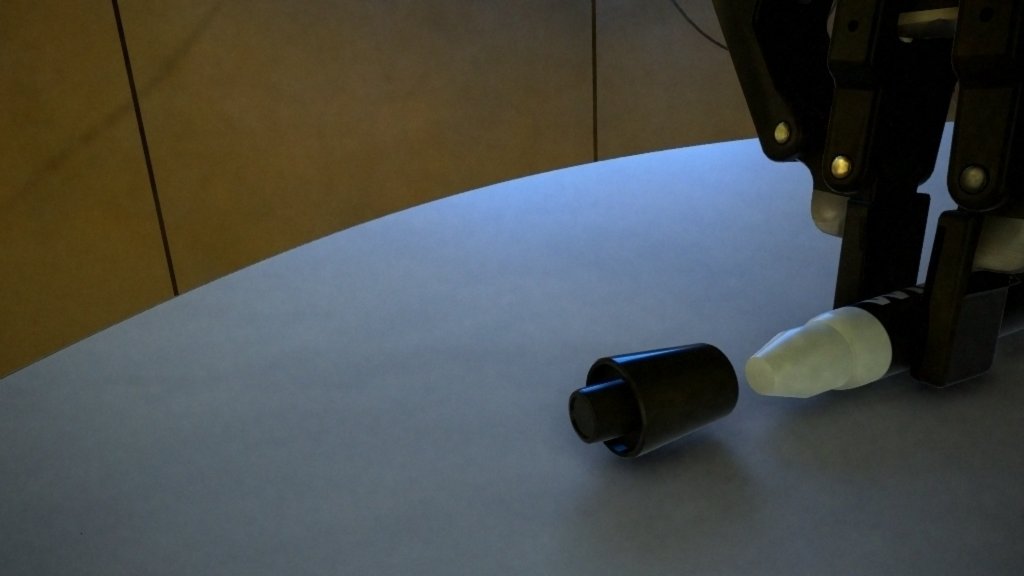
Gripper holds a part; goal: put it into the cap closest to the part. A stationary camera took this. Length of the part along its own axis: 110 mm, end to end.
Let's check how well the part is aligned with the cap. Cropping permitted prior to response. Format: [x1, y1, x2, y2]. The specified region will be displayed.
[630, 236, 970, 576]
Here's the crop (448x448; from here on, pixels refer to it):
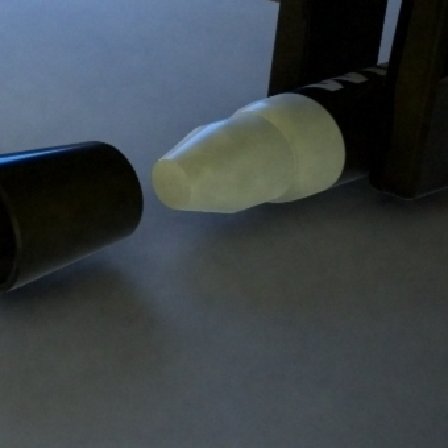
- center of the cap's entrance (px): [105, 190]
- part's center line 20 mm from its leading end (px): [261, 154]

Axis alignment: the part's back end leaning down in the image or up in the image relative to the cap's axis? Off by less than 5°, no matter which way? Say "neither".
neither

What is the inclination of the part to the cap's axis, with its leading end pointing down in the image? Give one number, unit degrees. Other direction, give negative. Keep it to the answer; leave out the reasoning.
1

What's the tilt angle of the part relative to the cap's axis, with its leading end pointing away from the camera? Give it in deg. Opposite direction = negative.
1
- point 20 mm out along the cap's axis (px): [201, 162]
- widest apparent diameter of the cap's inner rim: 99 px
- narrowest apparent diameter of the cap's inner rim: 62 px
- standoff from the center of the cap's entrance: 11 mm
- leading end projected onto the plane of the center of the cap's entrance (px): [115, 200]
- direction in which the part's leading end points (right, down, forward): [-0.89, 0.19, -0.41]

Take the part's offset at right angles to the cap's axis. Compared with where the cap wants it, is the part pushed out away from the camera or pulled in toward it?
Pulled in

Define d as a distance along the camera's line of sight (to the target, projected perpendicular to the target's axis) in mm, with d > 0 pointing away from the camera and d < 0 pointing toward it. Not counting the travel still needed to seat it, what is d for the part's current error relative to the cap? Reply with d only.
-1
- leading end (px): [170, 184]
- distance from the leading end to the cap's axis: 2 mm
